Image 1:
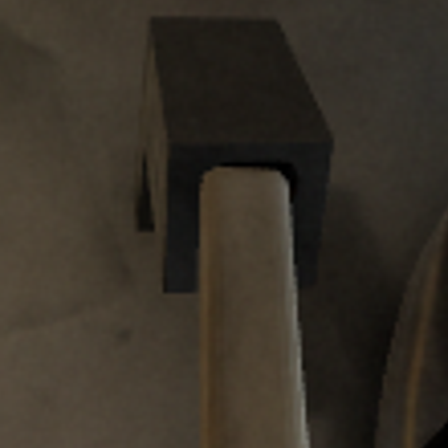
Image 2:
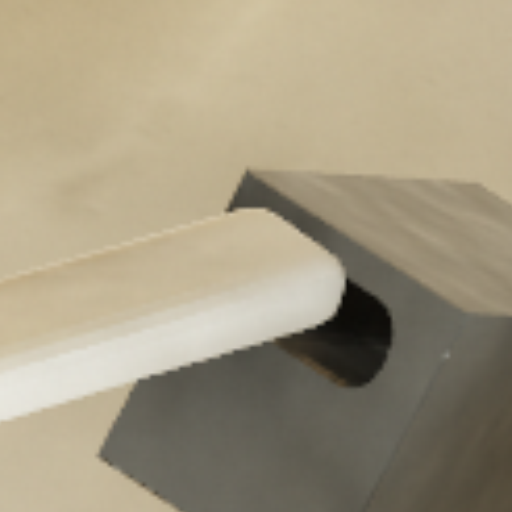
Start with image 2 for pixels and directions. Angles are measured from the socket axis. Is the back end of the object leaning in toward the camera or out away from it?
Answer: away
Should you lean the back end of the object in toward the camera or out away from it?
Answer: toward
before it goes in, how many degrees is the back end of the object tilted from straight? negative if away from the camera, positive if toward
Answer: -14°
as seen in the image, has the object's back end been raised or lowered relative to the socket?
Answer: it's been lowered.
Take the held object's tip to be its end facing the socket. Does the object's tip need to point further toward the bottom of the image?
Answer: Yes
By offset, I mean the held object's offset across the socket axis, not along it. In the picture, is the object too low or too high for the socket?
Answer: It's too high in the picture.
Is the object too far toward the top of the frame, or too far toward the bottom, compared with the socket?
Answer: Too far toward the top
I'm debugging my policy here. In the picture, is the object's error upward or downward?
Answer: Upward
